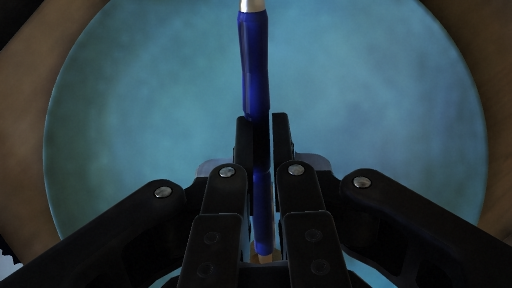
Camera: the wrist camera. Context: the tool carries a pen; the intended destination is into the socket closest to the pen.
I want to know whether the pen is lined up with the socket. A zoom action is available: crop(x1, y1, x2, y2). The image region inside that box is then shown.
crop(210, 180, 310, 280)
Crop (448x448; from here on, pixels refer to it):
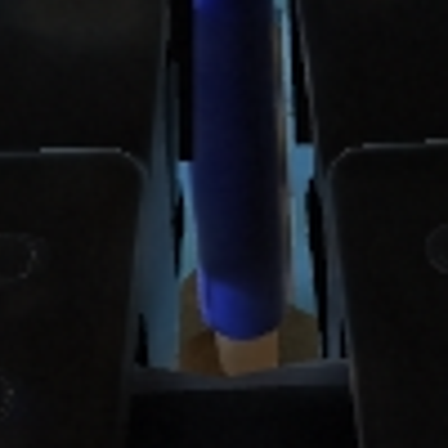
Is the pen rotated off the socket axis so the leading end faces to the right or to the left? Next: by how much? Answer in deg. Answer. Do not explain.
0°
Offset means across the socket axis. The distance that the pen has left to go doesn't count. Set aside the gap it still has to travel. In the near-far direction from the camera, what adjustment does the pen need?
Move it farther from the camera.
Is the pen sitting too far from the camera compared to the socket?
No
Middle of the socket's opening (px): [227, 363]
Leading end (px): [248, 362]
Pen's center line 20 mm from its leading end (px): [242, 236]
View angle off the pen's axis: 41°
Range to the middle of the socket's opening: 20.6 cm
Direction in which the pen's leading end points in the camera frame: [0.05, 0.85, 0.52]
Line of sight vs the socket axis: 41°
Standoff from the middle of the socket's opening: 2 mm
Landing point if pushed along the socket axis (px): [249, 374]
